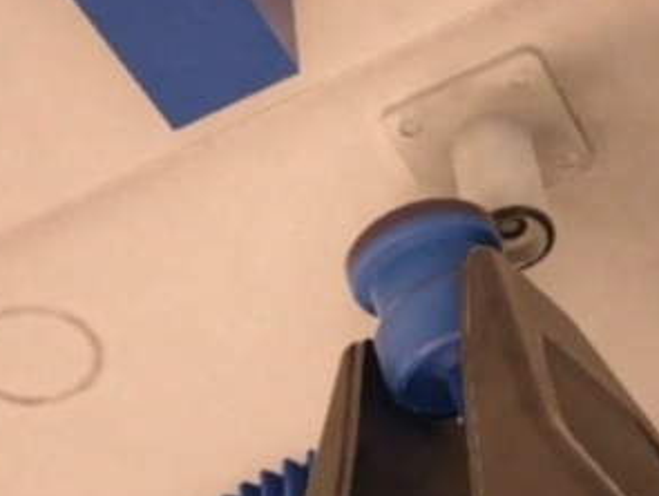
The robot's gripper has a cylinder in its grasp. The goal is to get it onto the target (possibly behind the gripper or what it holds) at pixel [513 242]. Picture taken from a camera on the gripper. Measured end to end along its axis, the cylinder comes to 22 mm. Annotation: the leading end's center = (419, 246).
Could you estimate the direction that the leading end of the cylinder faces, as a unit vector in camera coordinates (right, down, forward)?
[-0.27, -0.75, 0.60]
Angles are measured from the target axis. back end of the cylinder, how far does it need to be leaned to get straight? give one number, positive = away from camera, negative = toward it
-11°
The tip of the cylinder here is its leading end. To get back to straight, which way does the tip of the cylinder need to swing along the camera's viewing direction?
Away from the camera
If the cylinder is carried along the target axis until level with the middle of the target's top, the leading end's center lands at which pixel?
(414, 216)
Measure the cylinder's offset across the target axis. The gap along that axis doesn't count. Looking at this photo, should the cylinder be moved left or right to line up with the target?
It should be moved right.
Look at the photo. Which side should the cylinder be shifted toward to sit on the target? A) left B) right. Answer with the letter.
B
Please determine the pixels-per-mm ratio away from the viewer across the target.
7.6
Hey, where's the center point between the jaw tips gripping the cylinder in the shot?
(464, 332)
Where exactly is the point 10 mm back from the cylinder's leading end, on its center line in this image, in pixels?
(450, 332)
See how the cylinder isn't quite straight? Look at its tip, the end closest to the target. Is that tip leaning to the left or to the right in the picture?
Left
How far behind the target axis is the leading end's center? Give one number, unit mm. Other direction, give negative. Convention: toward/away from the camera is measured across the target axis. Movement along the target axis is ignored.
-6
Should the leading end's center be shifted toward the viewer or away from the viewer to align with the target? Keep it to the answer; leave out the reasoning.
away
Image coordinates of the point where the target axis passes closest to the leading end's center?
(520, 272)
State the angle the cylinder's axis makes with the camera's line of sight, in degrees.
54°
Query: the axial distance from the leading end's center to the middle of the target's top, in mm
4 mm
